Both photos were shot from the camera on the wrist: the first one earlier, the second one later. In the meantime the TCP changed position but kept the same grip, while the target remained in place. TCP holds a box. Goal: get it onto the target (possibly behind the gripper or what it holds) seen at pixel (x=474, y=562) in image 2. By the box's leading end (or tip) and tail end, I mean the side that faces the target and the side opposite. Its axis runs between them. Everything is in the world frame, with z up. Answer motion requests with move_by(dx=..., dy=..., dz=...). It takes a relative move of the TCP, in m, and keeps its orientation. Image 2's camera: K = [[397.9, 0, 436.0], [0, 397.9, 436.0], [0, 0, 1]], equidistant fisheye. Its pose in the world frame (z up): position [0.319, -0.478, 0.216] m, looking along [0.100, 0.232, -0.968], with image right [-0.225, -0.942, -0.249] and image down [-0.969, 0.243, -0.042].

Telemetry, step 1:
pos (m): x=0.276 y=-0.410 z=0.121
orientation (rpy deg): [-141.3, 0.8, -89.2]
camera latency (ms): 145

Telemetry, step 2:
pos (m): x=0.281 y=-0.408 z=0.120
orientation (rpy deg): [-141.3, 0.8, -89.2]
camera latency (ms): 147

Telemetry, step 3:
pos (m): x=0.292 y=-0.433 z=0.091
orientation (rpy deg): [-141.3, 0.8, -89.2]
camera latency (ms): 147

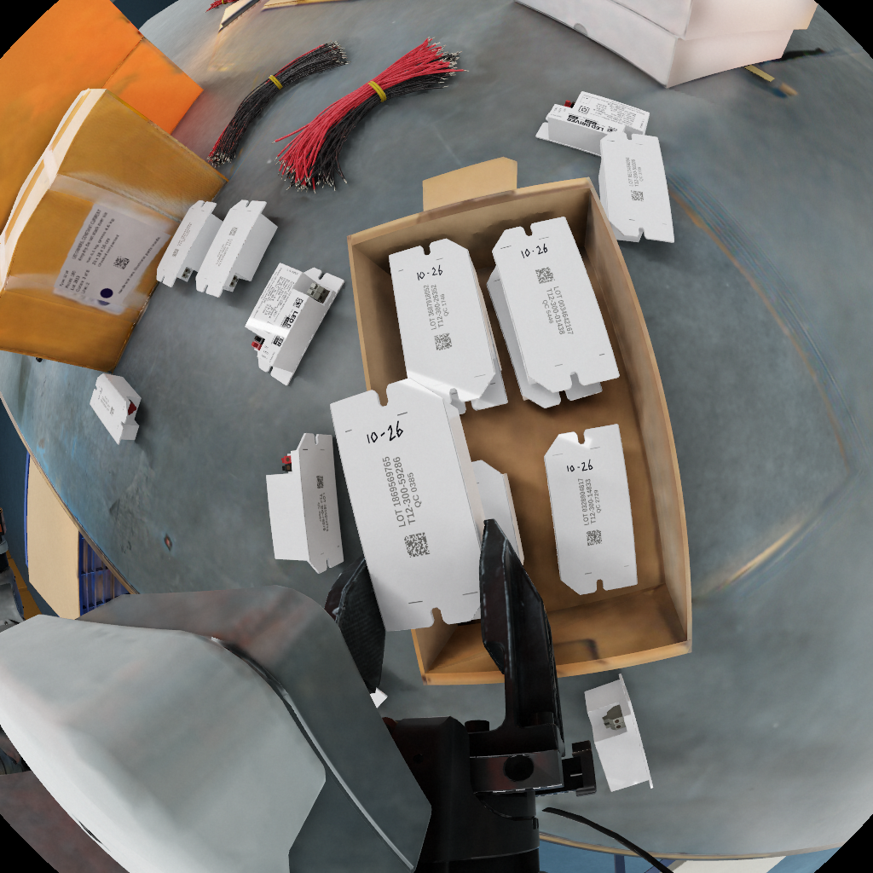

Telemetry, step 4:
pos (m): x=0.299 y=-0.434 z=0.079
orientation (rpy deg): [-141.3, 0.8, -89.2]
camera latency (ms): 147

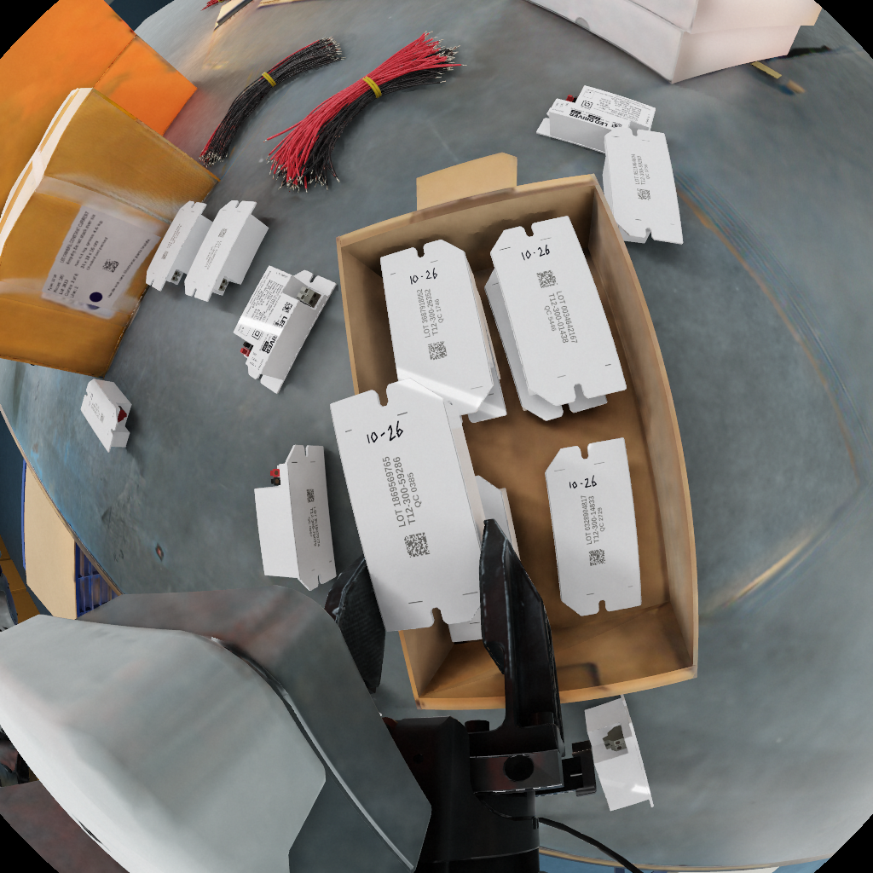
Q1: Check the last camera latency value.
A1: 147 ms
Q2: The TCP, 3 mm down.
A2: move_by(dx=0.000, dy=0.000, dz=-0.003)
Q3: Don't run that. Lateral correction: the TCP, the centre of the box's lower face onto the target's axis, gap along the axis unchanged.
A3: move_by(dx=-0.037, dy=-0.003, dz=0.000)
